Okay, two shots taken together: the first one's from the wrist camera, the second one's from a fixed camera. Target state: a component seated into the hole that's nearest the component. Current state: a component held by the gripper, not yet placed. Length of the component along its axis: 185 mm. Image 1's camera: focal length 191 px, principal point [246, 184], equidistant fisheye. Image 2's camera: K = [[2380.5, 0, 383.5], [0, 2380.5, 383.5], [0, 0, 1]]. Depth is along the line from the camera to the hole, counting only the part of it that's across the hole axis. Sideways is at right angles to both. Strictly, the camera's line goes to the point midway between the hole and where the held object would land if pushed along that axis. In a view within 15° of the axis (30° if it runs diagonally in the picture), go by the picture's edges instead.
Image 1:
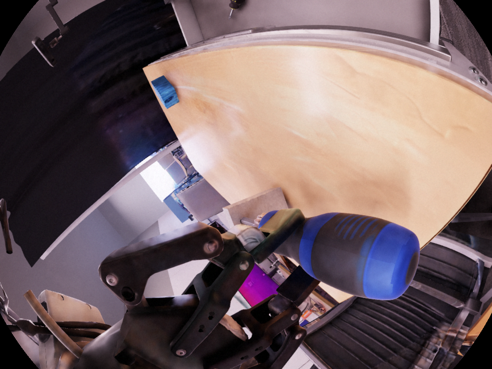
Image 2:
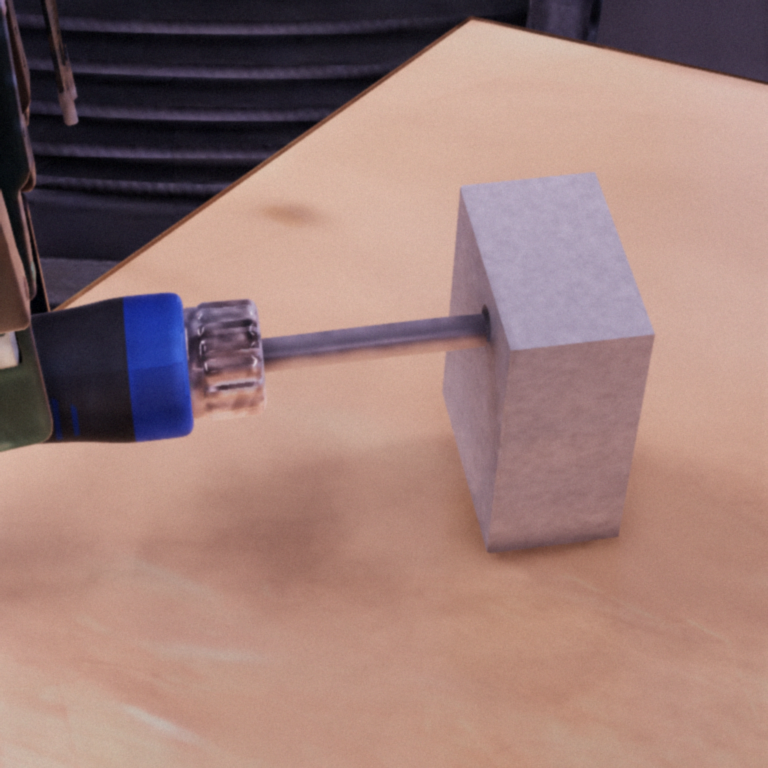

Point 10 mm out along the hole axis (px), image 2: [444, 327]
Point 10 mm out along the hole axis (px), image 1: [246, 222]
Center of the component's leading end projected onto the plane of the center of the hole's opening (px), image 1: [244, 220]

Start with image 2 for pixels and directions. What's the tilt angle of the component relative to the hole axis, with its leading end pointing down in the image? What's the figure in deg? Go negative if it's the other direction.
0
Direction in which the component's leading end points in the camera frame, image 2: [0.99, -0.11, 0.07]
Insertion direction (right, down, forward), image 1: [-0.29, 0.08, 0.95]

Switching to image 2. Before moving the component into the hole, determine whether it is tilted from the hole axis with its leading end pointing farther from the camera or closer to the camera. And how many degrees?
5° closer
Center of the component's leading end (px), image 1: [244, 220]
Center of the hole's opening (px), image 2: [486, 323]
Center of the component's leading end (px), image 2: [484, 329]
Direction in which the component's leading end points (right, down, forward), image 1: [-0.36, 0.04, 0.93]
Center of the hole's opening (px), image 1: [243, 221]
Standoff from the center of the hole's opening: 0.7 mm
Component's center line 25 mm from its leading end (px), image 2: [378, 341]
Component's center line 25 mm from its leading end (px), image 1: [252, 223]
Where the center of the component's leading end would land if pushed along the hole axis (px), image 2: [487, 329]

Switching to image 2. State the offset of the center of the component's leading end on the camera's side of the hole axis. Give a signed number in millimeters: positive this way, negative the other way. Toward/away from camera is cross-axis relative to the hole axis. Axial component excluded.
0.5
